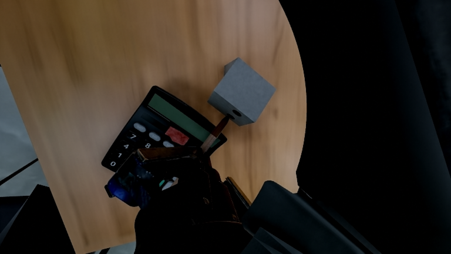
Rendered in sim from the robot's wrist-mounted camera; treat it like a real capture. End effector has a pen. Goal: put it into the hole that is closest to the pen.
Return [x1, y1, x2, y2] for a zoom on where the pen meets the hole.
[180, 70, 280, 170]
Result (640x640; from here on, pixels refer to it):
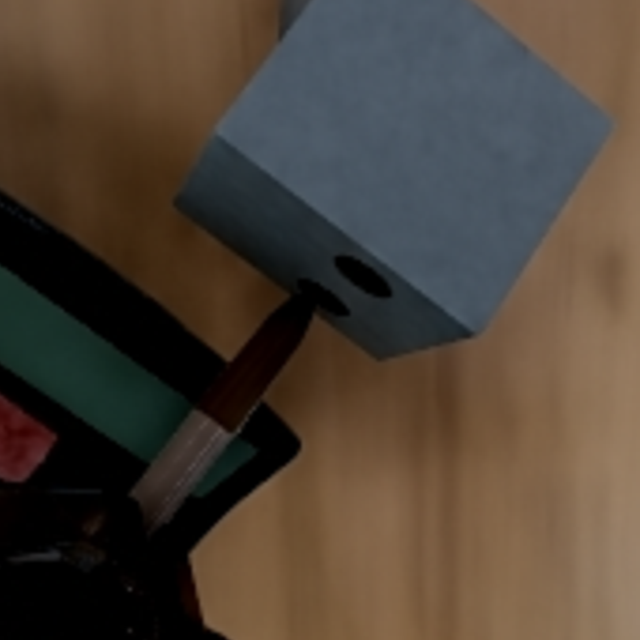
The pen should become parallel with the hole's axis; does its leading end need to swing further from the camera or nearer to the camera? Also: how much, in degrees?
4° further
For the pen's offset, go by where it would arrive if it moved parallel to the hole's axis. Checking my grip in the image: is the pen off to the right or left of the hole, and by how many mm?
Left, 2 mm
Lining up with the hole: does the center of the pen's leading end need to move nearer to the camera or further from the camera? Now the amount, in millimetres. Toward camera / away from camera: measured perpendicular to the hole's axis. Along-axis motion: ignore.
Can't tell exactly from this view: somewhere between 3 mm nearer and 9 mm further. A closer look or another angle would help.
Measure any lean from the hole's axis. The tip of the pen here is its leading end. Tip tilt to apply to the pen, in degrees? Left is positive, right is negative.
+2°
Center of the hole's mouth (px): (323, 297)
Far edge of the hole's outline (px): (317, 304)
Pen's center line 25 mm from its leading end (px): (240, 386)
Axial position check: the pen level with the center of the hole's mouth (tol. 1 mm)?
Yes
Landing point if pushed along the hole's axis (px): (315, 288)
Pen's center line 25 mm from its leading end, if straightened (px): (245, 388)
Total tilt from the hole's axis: 4°
